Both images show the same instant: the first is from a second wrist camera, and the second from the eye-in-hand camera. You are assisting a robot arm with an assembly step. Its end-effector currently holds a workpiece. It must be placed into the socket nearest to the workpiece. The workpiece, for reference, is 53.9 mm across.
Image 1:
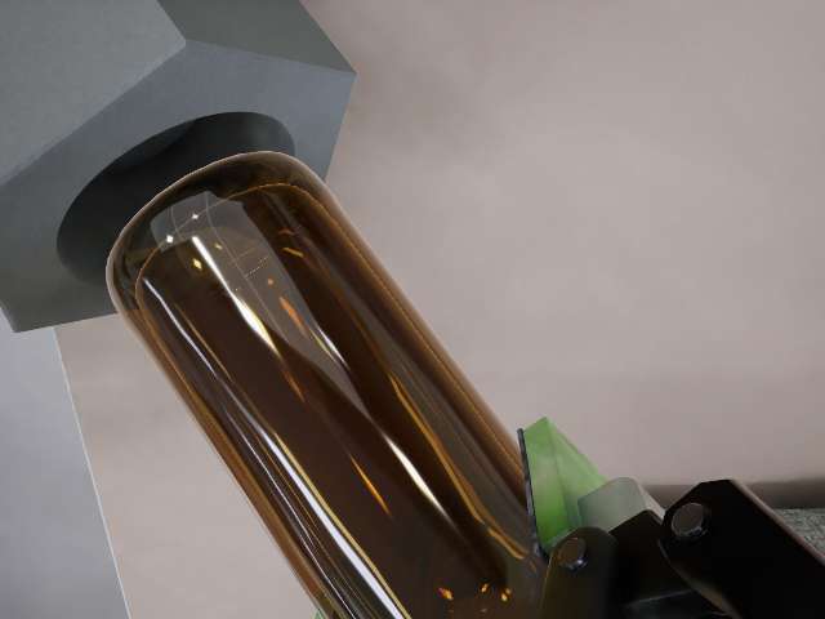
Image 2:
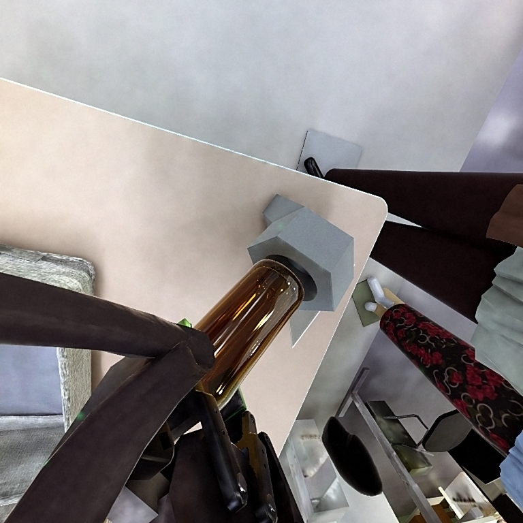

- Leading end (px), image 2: (281, 279)
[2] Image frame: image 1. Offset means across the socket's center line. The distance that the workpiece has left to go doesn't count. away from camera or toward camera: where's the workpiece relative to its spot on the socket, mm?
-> away from camera, 6.0 mm
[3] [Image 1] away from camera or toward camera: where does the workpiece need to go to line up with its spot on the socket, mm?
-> toward camera, 6.0 mm
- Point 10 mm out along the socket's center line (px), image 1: (209, 240)
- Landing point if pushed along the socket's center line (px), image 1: (200, 212)
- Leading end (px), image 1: (206, 220)
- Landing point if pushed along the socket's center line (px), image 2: (282, 277)
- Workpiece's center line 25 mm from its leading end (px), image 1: (267, 306)
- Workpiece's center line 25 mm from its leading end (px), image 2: (264, 298)
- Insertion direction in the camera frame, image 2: [0.59, -0.64, 0.49]
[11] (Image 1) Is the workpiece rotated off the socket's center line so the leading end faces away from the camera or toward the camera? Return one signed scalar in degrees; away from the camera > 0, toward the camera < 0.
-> -2
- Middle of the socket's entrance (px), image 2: (288, 278)
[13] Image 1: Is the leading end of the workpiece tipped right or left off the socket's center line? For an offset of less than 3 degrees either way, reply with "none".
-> none
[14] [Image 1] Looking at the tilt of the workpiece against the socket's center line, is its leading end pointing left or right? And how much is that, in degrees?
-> 1 degree left
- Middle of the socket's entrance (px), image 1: (186, 206)
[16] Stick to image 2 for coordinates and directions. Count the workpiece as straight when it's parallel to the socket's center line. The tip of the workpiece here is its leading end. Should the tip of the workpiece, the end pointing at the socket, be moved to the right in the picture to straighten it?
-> No
